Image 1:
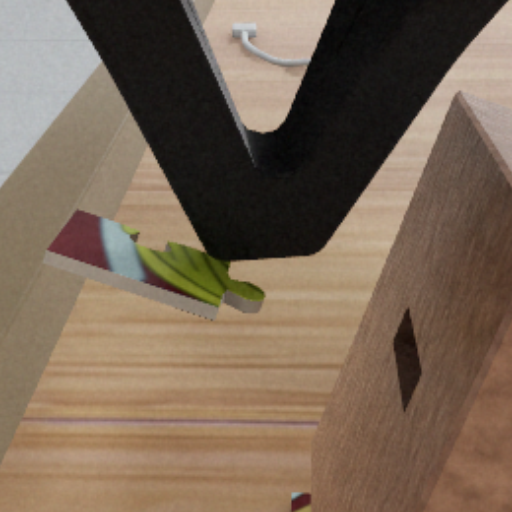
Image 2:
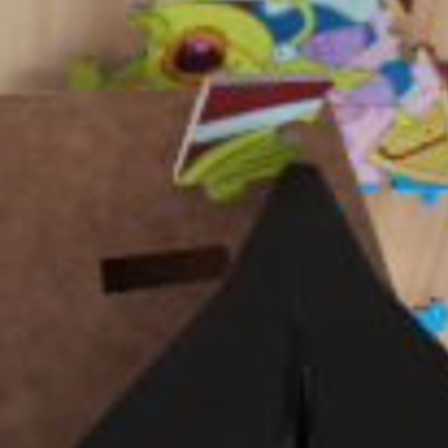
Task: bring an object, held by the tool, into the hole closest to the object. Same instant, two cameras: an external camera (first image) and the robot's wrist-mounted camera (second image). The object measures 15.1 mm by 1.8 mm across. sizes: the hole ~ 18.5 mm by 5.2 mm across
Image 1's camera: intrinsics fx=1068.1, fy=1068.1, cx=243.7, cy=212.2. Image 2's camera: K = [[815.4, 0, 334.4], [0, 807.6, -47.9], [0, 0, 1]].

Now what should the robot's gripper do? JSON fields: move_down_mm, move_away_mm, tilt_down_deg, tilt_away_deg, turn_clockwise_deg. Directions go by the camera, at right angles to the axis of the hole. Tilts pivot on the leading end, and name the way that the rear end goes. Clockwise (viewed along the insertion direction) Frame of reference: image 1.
{"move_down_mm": 0.5, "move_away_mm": -4.7, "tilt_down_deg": 0, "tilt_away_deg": -1, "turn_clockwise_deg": 0}
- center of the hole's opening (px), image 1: [406, 356]
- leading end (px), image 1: [263, 302]
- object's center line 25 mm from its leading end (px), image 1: [61, 234]
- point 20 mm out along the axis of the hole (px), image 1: [240, 299]
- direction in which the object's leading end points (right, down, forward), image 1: [0.95, 0.32, 0.03]
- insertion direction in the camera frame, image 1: [0.94, 0.33, 0.04]
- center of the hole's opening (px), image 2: [168, 268]
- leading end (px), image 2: [222, 194]
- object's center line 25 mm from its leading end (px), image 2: [272, 77]
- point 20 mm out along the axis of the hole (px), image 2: [196, 194]
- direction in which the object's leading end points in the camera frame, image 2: [-0.31, 0.73, 0.61]
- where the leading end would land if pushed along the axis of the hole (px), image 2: [196, 256]
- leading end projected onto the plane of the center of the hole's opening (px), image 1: [399, 349]
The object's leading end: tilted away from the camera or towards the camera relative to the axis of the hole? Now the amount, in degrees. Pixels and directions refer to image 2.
towards, 1 degree
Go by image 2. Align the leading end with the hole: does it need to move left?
yes
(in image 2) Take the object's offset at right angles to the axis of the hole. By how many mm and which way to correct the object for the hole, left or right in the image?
3.2 mm left
